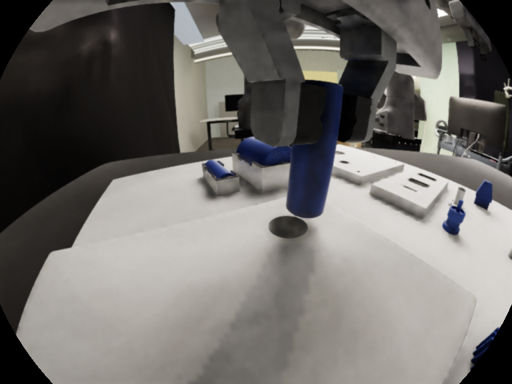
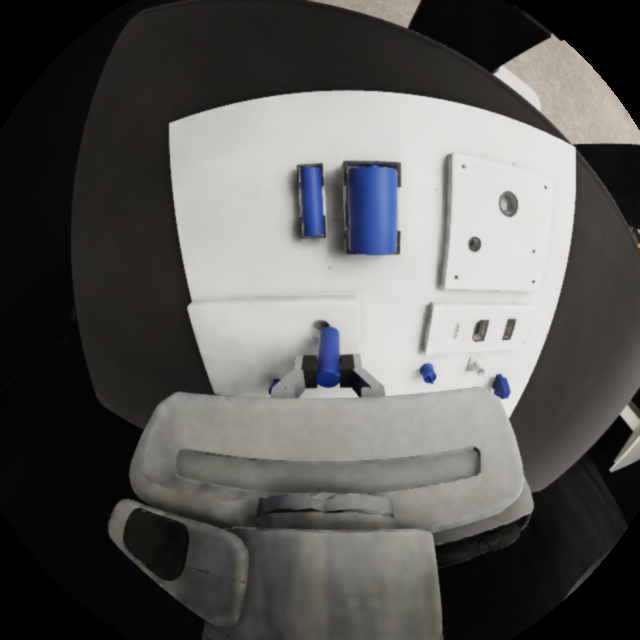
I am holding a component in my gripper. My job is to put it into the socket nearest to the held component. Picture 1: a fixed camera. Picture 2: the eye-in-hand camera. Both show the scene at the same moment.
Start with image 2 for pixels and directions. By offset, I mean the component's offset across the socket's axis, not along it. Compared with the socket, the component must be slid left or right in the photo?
Left
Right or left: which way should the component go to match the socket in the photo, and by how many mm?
Left, 8 mm
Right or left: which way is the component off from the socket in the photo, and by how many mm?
Right, 8 mm
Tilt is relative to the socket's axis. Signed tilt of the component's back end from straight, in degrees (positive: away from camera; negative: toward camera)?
+6°
